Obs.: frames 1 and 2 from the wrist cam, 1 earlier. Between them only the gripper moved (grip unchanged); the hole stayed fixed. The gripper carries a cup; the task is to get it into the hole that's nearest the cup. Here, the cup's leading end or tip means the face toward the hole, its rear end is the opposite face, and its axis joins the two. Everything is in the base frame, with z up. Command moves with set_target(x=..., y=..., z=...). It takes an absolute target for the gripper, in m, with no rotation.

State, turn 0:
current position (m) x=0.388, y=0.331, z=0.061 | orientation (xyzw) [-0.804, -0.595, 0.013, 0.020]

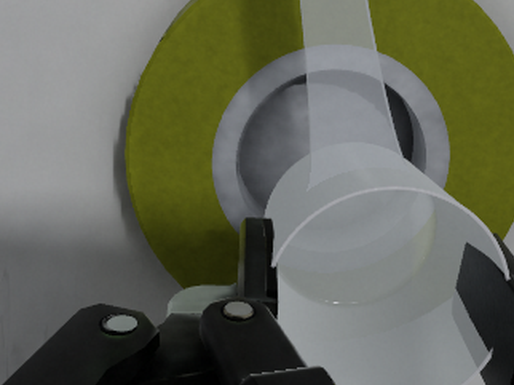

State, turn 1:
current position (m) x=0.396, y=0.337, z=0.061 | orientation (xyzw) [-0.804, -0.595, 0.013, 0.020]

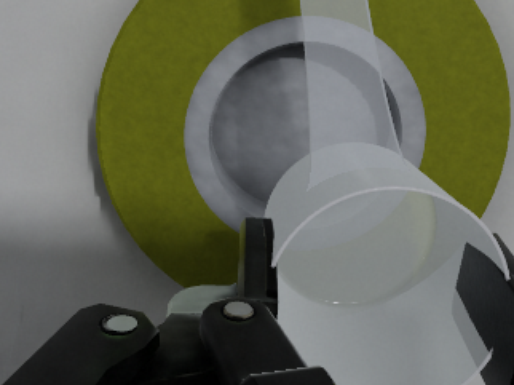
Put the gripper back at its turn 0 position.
set_target(x=0.388, y=0.331, z=0.061)
